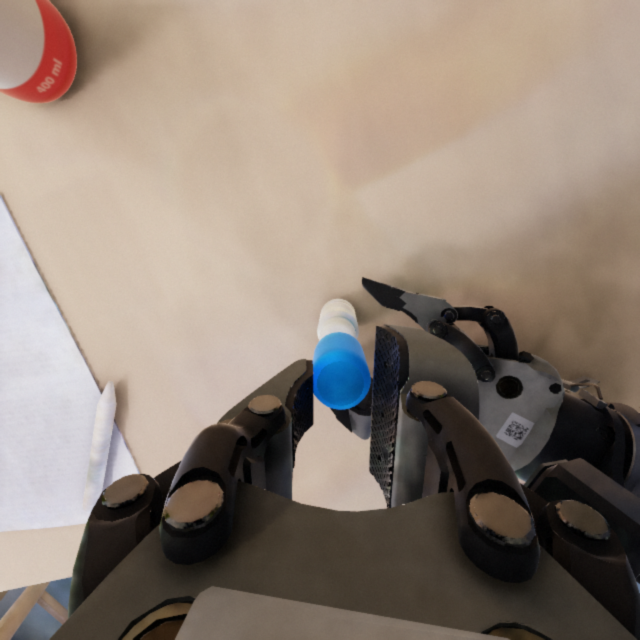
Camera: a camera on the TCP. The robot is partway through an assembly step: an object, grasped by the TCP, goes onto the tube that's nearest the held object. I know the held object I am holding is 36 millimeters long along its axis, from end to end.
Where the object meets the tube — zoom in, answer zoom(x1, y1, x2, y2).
zoom(270, 310, 380, 420)
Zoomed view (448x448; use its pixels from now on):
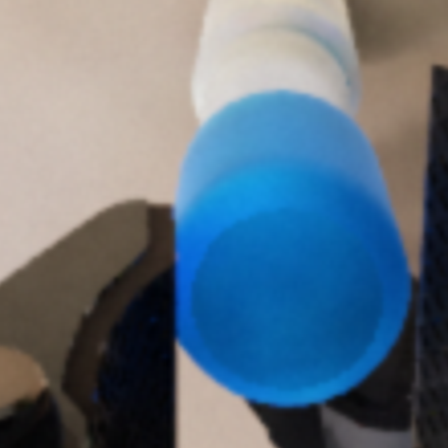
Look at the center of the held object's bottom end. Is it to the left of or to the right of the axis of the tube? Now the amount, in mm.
0.3 mm right
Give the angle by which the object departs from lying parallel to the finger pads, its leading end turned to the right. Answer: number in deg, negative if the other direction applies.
-1
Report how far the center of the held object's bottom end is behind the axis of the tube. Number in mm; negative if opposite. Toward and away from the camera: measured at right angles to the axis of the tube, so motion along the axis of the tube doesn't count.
-0.6
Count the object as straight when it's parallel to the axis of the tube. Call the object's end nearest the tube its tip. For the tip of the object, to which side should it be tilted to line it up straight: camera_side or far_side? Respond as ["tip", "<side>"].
["tip", "camera_side"]
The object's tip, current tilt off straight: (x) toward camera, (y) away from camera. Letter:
y
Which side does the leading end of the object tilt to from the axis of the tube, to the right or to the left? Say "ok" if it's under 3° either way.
ok
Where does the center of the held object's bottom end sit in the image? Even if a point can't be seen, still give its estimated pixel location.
(279, 187)
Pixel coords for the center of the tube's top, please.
(277, 125)
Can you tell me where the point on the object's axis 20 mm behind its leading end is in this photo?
(283, 243)
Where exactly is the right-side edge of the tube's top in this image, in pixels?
(355, 125)
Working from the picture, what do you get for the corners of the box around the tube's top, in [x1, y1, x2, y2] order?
[199, 50, 354, 198]
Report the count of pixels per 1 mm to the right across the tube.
7.1
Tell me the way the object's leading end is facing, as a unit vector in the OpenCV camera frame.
[0.04, -0.19, 0.98]
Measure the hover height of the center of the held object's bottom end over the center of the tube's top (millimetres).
25.4
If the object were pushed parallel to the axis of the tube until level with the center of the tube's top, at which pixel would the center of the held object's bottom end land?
(279, 121)
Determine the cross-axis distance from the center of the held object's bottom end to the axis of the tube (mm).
0.6
